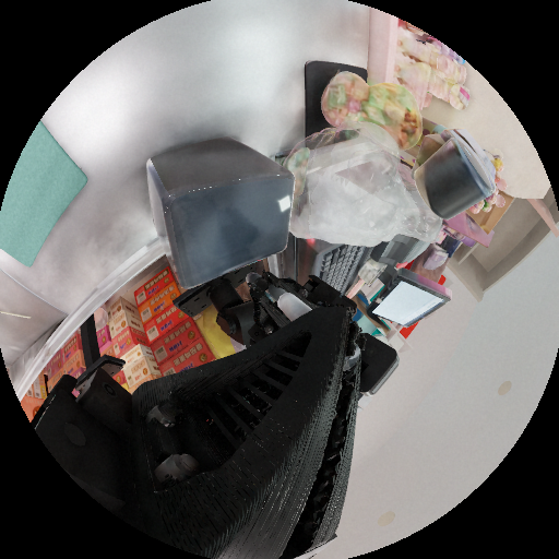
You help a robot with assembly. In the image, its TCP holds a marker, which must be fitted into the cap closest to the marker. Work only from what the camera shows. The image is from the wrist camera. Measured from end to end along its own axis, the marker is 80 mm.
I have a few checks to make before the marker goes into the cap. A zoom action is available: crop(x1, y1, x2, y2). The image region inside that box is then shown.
crop(230, 250, 340, 360)
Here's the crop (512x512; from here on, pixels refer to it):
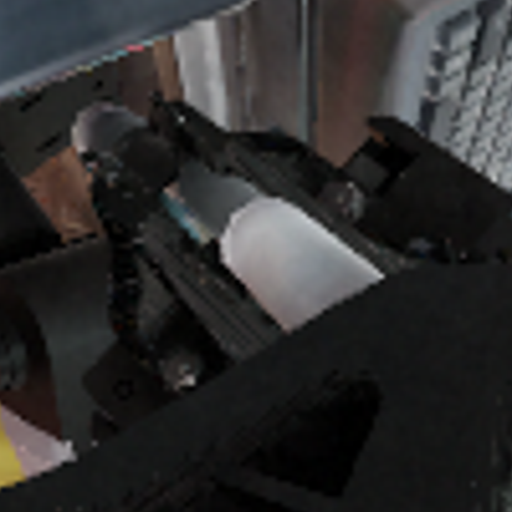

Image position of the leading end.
(203, 182)

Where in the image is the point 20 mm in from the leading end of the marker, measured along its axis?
(251, 228)

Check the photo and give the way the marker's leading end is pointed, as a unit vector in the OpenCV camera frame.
[-0.31, -0.23, 0.92]

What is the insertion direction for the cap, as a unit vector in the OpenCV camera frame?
[-0.37, -0.18, 0.91]

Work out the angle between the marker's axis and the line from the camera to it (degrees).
23

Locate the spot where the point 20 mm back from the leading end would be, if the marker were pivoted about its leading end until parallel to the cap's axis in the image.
(261, 219)

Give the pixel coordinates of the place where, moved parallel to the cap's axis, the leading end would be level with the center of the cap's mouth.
(186, 171)

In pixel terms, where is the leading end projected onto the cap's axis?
(162, 175)

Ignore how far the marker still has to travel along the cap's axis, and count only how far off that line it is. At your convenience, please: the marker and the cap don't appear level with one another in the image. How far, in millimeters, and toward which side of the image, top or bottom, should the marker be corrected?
Toward the top, 1.6 mm

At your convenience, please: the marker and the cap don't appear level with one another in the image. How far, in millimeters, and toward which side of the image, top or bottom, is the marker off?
Toward the bottom, 1.6 mm

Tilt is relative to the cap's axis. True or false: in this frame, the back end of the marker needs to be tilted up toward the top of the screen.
True

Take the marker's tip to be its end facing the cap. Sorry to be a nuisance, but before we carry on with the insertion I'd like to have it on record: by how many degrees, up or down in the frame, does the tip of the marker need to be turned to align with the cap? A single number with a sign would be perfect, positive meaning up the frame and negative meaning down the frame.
-3°
